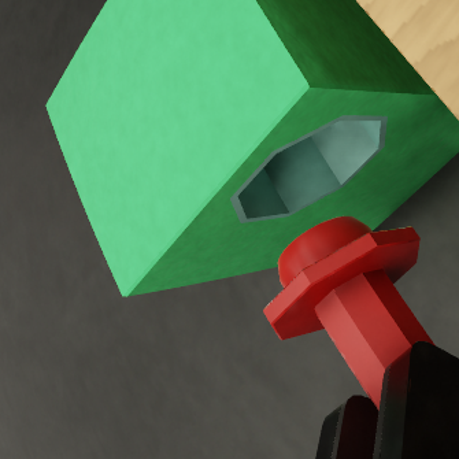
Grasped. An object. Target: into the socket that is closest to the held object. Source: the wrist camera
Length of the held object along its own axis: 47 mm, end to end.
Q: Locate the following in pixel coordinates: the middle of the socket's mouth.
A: (312, 171)

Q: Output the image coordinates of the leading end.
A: (317, 242)

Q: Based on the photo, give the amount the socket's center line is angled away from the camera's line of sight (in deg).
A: 69

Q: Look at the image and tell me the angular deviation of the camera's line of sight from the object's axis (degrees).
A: 70

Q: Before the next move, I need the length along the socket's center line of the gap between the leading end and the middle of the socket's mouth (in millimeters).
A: 14.2

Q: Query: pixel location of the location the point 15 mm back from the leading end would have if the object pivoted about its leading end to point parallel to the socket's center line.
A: (363, 315)

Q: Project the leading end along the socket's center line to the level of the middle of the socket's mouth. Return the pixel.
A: (278, 176)

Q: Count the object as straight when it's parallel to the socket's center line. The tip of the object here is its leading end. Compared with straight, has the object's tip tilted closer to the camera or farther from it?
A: Farther from the camera.

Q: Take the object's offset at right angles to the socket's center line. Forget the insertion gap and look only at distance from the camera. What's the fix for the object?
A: Move it away from the camera.

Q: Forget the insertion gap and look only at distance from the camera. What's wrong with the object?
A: Too close to the camera.

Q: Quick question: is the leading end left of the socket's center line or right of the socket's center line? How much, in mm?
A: 5.9 mm left
